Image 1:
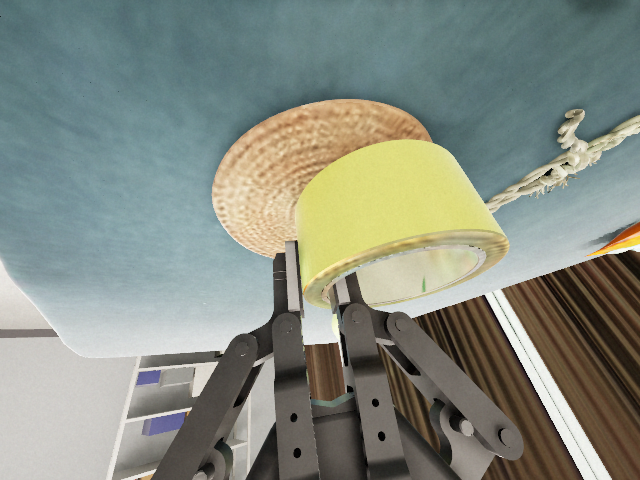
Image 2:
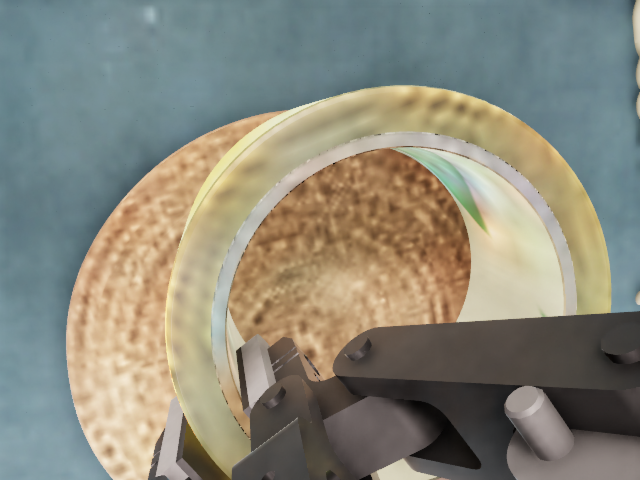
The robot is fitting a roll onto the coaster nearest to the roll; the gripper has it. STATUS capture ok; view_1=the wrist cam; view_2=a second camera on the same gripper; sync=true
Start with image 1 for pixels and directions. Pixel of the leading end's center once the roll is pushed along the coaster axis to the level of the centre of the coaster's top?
(367, 192)

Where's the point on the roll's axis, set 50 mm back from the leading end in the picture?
(397, 284)

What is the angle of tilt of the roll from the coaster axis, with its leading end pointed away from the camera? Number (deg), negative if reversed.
-1.5

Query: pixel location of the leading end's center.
(373, 209)

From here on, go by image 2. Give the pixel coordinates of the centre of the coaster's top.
(316, 351)

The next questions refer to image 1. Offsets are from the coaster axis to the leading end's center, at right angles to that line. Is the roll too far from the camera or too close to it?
Too close to the camera, by 10.8 mm.

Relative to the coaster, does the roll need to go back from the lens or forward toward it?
Back from the lens, 10.8 mm.

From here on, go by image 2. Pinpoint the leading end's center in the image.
(351, 271)

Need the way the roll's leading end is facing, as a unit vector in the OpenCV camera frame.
[-0.17, -0.18, 0.97]

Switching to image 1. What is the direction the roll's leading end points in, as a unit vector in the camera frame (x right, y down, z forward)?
[-0.14, -0.86, 0.50]

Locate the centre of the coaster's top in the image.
(329, 213)

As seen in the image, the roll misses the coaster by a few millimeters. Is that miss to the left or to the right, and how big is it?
To the right, 29.0 mm

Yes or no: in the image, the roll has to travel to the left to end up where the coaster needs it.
Yes

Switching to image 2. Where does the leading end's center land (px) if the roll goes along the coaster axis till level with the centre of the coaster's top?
(342, 262)

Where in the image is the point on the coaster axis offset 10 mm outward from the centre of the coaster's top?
(321, 363)

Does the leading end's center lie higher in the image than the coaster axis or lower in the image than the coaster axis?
higher

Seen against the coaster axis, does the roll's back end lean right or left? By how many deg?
right, 0.9°

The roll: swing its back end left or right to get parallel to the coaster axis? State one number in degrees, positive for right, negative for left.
-0.9
